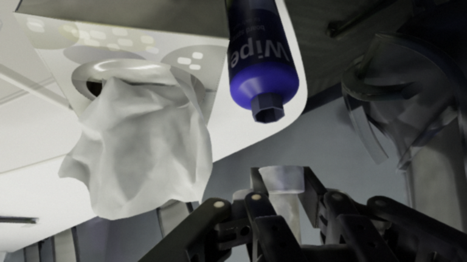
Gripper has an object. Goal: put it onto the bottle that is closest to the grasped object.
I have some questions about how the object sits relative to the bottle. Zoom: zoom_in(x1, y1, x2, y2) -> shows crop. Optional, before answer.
zoom_in(190, 70, 350, 230)
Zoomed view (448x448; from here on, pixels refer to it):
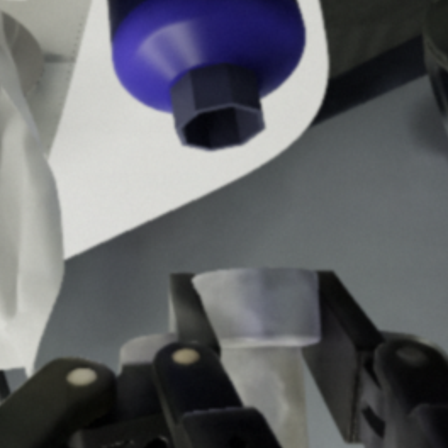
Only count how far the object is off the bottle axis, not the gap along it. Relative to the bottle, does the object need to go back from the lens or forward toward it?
Forward toward the lens, 6 mm.
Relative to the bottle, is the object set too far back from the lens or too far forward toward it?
Too far back from the lens, 6 mm.
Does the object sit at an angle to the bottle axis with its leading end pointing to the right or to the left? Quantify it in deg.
Right, 5.4°
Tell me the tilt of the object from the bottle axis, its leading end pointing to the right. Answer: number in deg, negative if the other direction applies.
5.4
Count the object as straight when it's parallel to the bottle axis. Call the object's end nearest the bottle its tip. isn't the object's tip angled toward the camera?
yes
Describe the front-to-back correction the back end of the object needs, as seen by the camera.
Leaning toward the camera
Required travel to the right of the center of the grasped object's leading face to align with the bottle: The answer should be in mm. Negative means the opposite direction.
-2
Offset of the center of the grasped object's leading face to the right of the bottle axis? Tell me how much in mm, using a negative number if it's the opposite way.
2
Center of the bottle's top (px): (220, 128)
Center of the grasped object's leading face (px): (253, 276)
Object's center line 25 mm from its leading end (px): (261, 389)
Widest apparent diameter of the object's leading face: 126 px
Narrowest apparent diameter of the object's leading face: 17 px
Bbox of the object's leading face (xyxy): [191, 266, 317, 284]
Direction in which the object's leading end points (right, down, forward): [-0.02, -0.96, 0.28]
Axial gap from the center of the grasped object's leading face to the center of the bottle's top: 37 mm
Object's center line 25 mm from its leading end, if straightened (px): (272, 387)
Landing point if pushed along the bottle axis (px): (230, 138)
